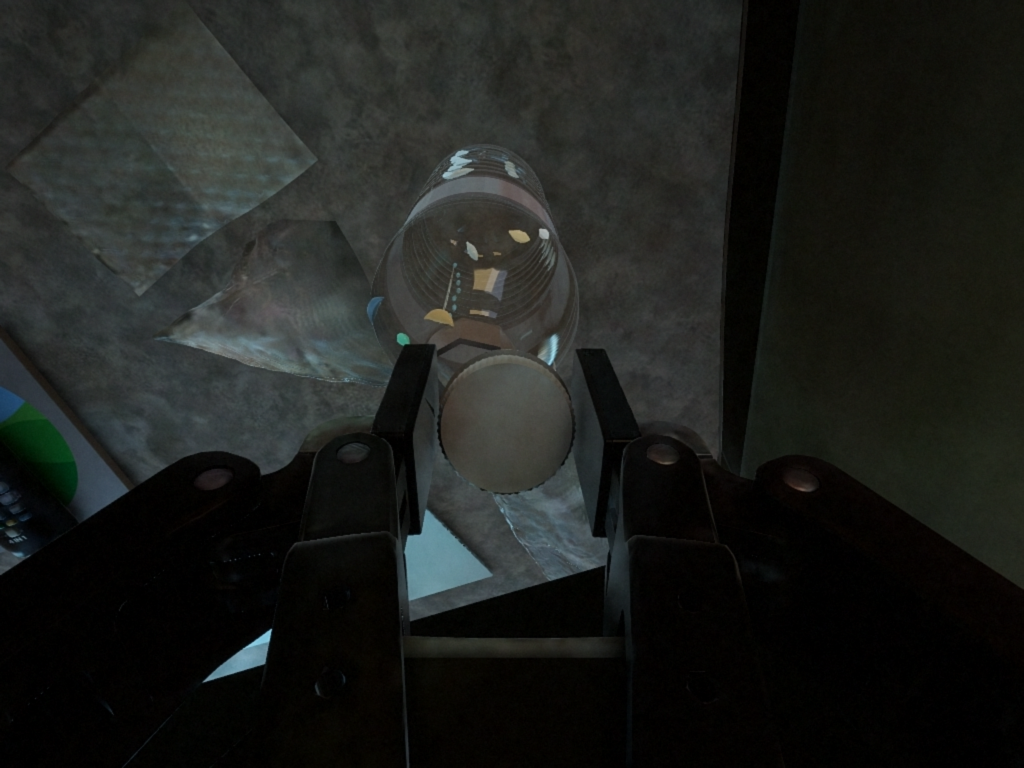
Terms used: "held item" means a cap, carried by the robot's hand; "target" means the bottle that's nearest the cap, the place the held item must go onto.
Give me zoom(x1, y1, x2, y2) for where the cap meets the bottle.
zoom(380, 290, 650, 560)
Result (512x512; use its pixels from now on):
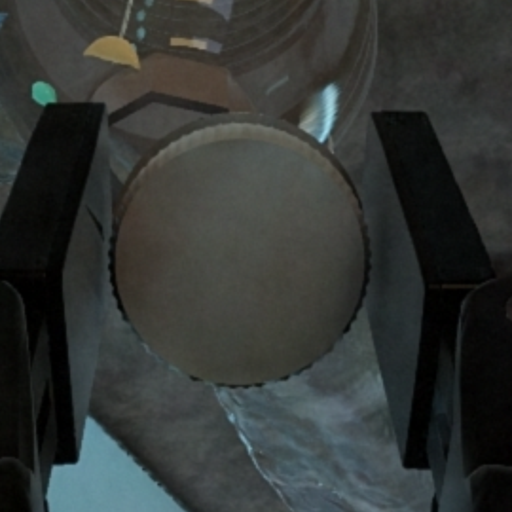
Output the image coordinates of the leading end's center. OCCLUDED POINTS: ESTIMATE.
x=238, y=238
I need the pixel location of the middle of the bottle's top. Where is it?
x=168, y=179
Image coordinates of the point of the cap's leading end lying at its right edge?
x=364, y=242
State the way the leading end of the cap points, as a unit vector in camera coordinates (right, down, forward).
[-0.02, -0.11, 0.99]
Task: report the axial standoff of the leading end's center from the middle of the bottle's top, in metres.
0.0079 m
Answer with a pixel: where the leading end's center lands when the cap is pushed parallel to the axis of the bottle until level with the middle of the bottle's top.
x=238, y=204
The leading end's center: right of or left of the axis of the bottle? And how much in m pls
Right, 0.0088 m
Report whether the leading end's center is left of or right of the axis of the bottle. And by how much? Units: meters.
Right, 0.0088 m
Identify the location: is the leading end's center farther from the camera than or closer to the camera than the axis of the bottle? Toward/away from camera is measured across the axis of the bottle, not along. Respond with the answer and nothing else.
Farther
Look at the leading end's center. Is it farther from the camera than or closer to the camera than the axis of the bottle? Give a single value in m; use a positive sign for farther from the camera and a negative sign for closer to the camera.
0.0035
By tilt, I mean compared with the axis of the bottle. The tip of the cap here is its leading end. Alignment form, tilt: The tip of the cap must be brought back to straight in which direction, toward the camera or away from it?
The tip must be brought back 23.2° toward the camera.
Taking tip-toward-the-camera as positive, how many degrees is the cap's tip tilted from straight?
-23.2 degrees
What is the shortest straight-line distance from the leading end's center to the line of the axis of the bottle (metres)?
0.0095 m
